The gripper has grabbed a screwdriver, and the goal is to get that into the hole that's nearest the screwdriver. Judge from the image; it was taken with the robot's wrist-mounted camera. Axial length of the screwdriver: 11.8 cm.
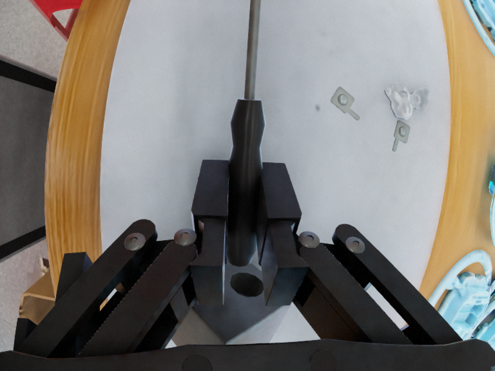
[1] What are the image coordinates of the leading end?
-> (239, 260)

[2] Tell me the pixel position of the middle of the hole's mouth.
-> (247, 284)

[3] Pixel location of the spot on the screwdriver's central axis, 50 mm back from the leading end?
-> (249, 98)

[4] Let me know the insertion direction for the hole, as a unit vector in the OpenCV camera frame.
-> [-0.25, 0.91, 0.33]

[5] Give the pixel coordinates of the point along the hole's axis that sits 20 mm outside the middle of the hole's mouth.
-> (262, 239)

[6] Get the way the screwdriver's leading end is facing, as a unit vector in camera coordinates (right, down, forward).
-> [-0.06, 0.91, 0.42]

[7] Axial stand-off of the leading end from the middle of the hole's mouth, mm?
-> 11.0 mm

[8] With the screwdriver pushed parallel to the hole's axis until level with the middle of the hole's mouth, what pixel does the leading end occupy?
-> (232, 284)

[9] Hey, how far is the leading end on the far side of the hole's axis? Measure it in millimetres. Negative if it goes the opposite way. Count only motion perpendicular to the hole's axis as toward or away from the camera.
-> -2.6

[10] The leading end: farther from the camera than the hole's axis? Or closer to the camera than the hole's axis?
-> Closer

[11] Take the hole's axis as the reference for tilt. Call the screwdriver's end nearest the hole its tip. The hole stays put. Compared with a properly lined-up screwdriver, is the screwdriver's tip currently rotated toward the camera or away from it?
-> The tip is rotated 7.0° away from the camera.

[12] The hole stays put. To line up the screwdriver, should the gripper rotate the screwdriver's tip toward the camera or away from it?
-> Rotate the tip 7.0° toward the camera.

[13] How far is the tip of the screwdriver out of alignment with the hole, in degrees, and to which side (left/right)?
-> 10.0 degrees, right
